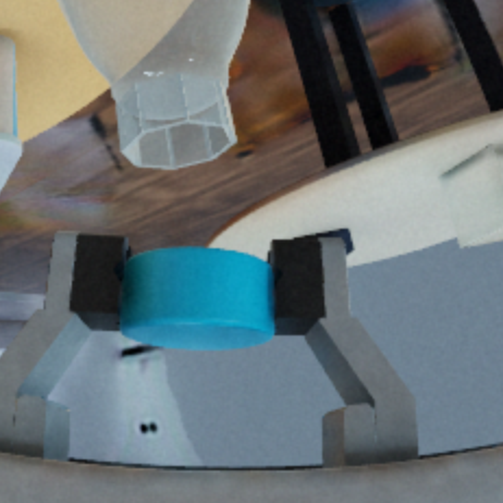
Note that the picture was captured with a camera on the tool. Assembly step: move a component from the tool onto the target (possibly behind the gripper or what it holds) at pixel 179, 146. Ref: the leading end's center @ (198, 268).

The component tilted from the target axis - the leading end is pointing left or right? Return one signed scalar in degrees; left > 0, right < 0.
-11.2

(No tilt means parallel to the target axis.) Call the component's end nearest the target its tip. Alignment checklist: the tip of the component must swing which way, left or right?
left

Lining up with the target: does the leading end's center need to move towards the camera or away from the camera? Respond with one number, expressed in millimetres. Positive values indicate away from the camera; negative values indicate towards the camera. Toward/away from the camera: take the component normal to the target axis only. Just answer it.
-4.1

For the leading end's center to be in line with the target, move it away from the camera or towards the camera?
towards

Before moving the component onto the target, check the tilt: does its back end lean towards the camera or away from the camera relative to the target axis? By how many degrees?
towards, 5.8°

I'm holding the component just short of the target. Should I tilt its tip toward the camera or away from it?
Toward the camera.

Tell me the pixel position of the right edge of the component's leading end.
(273, 269)

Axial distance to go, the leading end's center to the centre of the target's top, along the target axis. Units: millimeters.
26.3 mm

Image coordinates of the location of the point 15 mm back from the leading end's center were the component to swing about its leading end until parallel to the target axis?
(211, 339)

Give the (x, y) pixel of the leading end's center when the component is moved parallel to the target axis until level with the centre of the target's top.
(179, 154)
